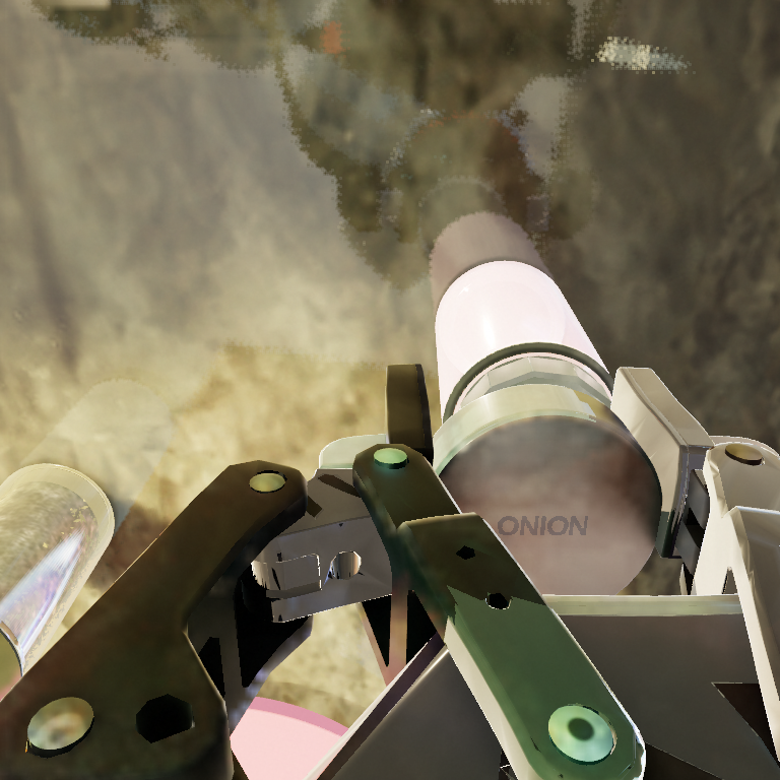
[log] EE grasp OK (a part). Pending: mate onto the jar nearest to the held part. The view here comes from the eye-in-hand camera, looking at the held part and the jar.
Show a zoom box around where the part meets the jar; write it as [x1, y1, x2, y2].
[310, 220, 710, 620]
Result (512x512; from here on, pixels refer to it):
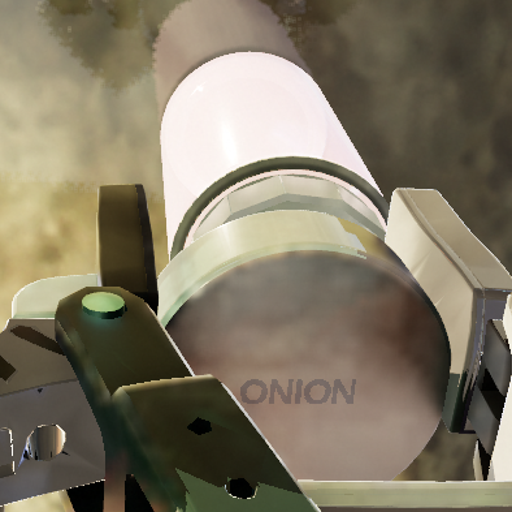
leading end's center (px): (279, 345)
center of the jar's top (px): (294, 292)
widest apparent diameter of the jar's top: 213 px
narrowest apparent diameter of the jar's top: 187 px
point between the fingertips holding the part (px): (256, 241)
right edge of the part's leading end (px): (422, 302)
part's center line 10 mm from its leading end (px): (293, 380)
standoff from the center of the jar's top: 29 mm
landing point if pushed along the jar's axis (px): (257, 261)

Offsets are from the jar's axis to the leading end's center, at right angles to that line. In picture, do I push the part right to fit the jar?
Yes

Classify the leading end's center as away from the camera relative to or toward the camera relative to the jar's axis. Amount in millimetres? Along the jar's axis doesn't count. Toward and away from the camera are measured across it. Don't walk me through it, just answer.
toward, 8 mm

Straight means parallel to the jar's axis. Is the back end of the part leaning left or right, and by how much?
Right, 4°
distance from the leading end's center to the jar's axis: 9 mm
